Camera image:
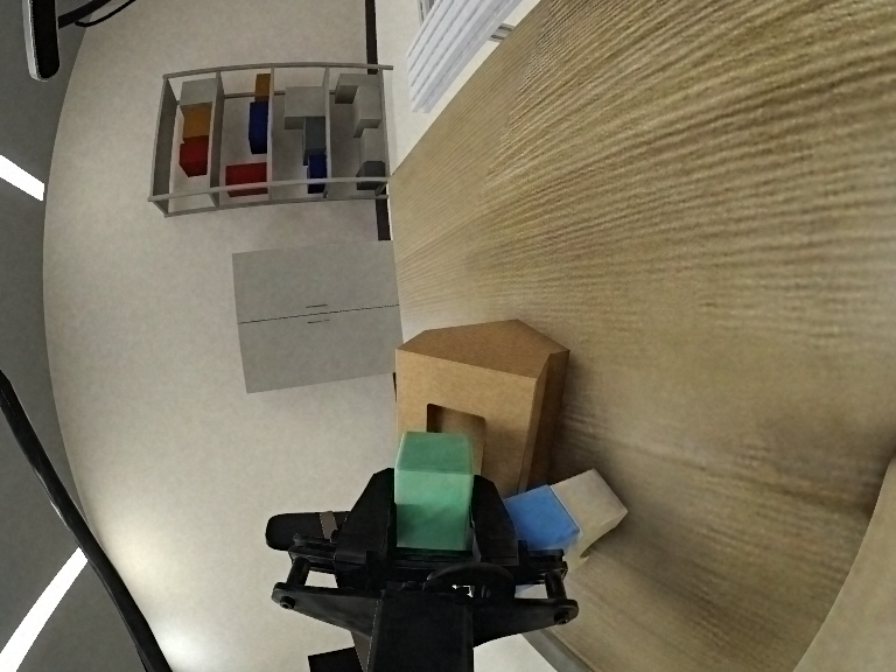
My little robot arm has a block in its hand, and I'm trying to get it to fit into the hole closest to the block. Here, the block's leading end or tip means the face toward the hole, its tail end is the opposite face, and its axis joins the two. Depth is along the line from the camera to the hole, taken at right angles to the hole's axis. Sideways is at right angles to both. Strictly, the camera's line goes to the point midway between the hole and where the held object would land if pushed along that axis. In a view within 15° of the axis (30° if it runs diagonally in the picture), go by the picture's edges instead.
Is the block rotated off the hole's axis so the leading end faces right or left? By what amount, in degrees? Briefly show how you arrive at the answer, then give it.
Leading end at x=434, y=485
20 mm back along its center line: x=432, y=514
If it were straight, that would be at x=414, y=512
The difference has a component of 15.0 px right
At about 2.37 px/mm, that's 15.0 / 2.37 = 6.3 mm
Its tail end leans asin(6.3 / 20) = 18° that way, so its leading end points left
Answer: left, 18°
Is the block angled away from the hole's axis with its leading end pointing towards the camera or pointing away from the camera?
away
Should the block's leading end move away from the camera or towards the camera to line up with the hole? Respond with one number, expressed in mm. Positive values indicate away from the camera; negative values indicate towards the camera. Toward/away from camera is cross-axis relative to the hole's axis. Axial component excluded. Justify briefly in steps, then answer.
Leading end at x=434, y=485, hole at x=452, y=460
Gap along the axis ≈ 21.6 mm
Pushed straight in, it lands at x=453, y=459
Its miss has a component of 0.1 px towards the camera
Scale that way ≈ 1.45 px/mm
Offset = 0.1 / 1.45 = 0.1 mm
Answer: 0.1
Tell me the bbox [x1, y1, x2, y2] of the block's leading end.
[402, 429, 472, 531]
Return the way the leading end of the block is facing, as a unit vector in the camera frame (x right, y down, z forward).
[0.02, -0.28, 0.96]
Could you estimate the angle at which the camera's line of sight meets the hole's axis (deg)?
43°
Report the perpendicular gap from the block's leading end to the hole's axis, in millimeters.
0.1 mm
